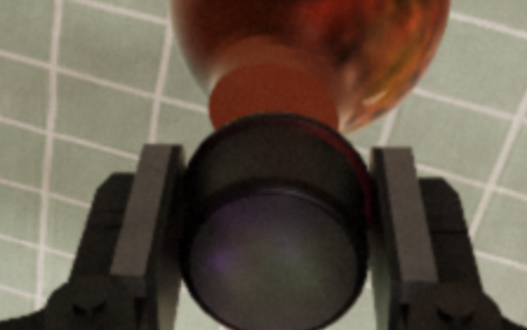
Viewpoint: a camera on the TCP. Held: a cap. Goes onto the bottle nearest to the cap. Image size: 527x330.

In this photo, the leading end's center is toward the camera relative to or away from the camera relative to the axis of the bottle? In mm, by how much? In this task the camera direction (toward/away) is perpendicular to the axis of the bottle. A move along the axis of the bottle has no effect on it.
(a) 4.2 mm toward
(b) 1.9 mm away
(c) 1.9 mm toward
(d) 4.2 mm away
a
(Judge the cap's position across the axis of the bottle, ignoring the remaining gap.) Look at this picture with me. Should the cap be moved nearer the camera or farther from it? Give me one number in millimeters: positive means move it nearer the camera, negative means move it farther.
-4.2 mm
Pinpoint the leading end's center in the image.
(277, 196)
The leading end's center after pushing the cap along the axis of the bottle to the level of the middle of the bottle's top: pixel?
(300, 107)
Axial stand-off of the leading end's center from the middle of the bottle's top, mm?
24.5 mm
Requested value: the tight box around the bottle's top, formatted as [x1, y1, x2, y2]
[207, 63, 339, 167]
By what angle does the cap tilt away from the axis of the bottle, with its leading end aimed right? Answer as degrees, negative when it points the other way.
-5.2
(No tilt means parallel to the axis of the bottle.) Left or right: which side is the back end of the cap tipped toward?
Right
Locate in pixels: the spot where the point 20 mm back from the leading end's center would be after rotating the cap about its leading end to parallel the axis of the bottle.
(255, 283)
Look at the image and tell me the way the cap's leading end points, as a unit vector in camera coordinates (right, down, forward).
[0.08, -0.37, 0.93]
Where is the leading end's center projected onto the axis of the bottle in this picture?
(247, 205)
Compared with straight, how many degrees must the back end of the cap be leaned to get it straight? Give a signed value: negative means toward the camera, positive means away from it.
+14.4°
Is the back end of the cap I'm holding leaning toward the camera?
Yes.
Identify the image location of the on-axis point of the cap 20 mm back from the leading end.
(272, 263)
